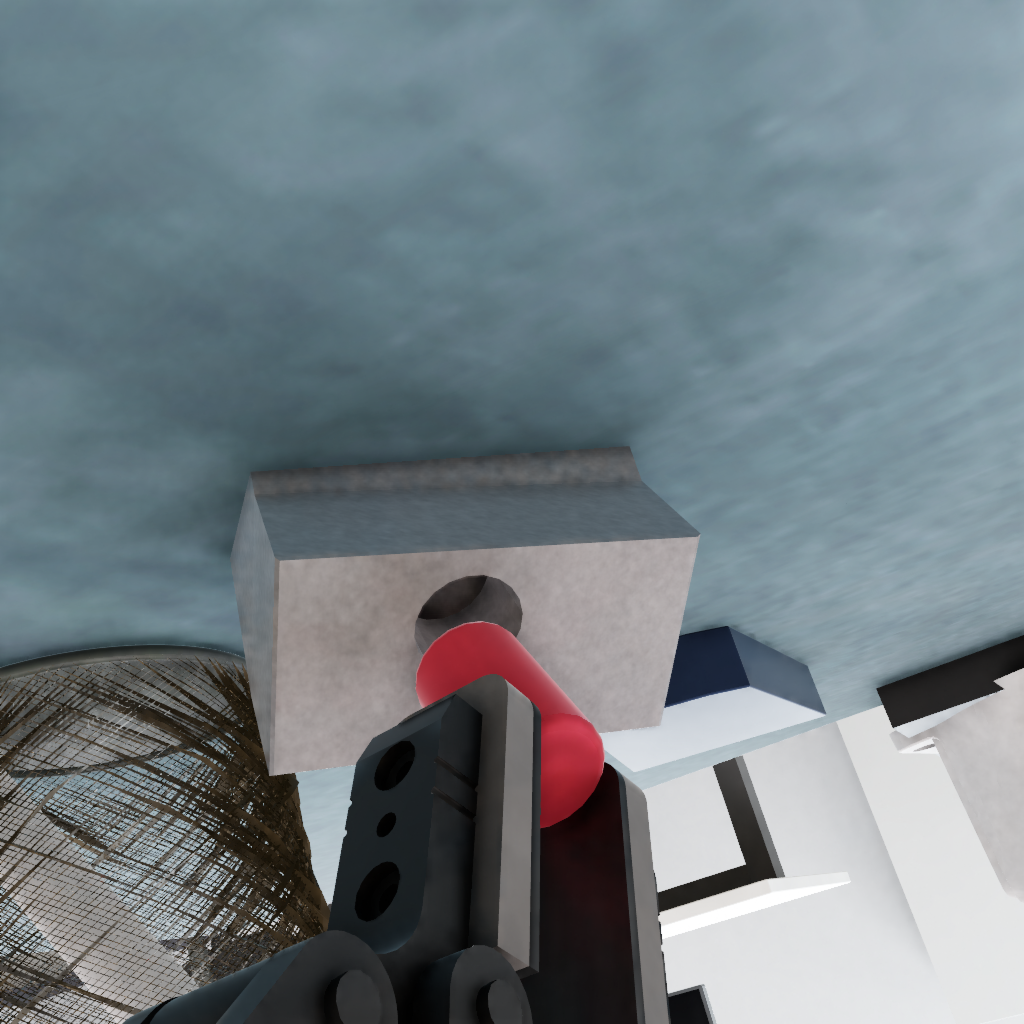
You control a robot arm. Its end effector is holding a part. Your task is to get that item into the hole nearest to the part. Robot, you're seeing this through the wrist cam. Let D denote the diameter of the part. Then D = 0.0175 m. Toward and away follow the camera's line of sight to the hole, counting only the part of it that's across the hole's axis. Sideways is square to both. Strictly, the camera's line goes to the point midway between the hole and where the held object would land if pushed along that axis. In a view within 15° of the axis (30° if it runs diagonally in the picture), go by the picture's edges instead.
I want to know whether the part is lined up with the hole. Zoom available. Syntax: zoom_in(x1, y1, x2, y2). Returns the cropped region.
zoom_in(270, 510, 610, 850)
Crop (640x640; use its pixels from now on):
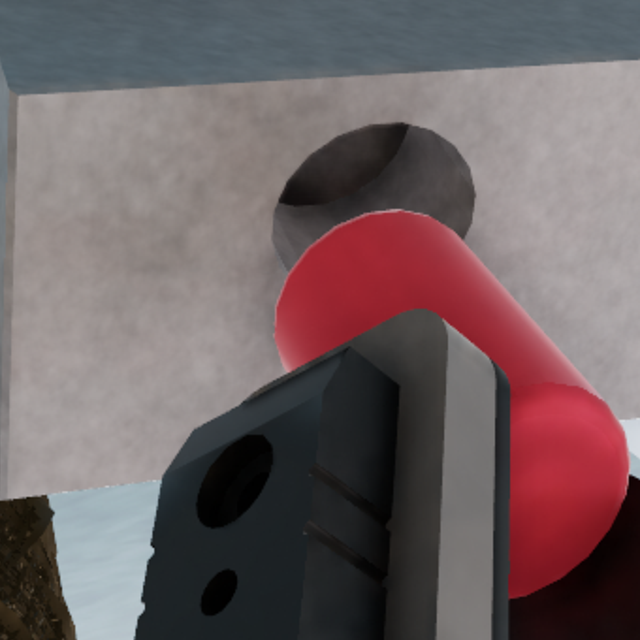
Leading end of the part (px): (370, 300)
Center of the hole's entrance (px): (375, 217)
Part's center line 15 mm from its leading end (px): (444, 397)
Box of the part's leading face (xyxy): [269, 203, 467, 393]
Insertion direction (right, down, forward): [-0.34, -0.42, 0.84]
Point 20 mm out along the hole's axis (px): (453, 349)
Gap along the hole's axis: 9.0 mm
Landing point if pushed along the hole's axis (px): (339, 242)
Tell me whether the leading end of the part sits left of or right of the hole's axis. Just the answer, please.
Left
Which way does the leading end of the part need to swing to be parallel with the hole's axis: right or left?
Right
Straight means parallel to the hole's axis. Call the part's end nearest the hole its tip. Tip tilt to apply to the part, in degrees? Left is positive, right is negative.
-5°
